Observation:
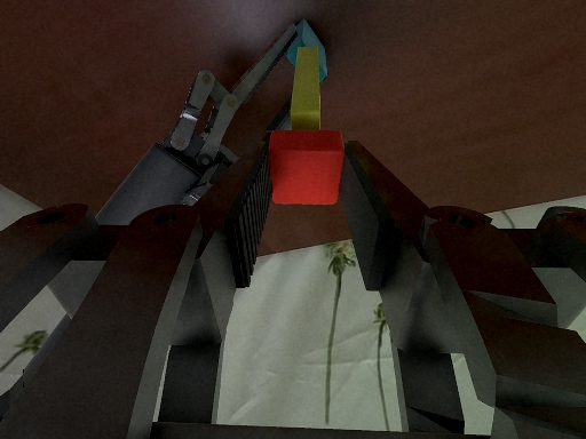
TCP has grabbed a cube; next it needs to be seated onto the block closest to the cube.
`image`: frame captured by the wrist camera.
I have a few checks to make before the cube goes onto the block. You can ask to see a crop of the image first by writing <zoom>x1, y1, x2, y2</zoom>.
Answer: <zoom>250, 80, 370, 200</zoom>
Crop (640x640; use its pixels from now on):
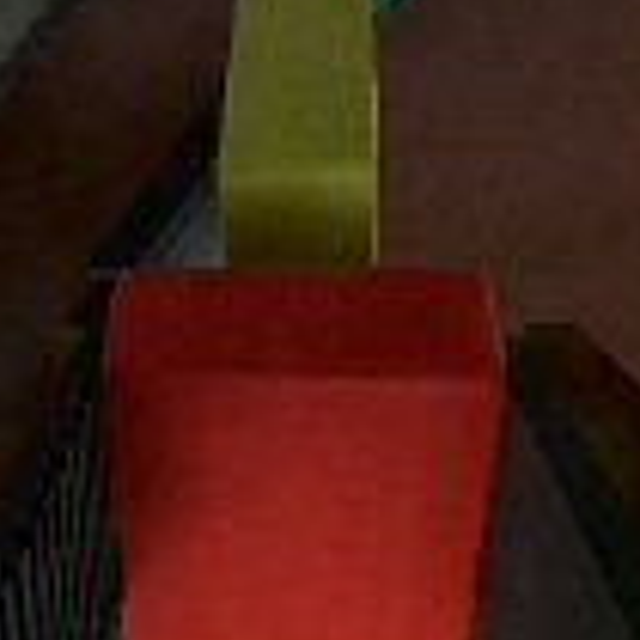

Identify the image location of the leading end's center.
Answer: (298, 420)

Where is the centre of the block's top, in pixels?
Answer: (298, 325)

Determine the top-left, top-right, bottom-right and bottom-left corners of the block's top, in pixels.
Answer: (214, 173), (381, 169), (369, 452), (230, 453)

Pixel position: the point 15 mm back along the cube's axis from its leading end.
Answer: (298, 536)

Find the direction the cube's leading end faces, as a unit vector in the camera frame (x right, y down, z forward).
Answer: [0.03, -0.77, 0.64]

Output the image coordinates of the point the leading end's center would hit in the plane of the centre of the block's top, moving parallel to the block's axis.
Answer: (299, 357)

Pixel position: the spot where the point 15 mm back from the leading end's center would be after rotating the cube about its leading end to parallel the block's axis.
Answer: (296, 535)

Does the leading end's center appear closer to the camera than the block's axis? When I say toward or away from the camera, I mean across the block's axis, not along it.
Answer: no

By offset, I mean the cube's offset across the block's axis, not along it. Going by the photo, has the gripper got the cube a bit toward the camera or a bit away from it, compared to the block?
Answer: A bit away from the camera, 3 mm.

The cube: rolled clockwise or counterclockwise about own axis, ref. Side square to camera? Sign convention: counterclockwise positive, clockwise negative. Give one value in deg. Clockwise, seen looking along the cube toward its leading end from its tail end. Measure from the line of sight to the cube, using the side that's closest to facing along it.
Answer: -2

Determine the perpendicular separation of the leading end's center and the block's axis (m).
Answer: 0.003 m
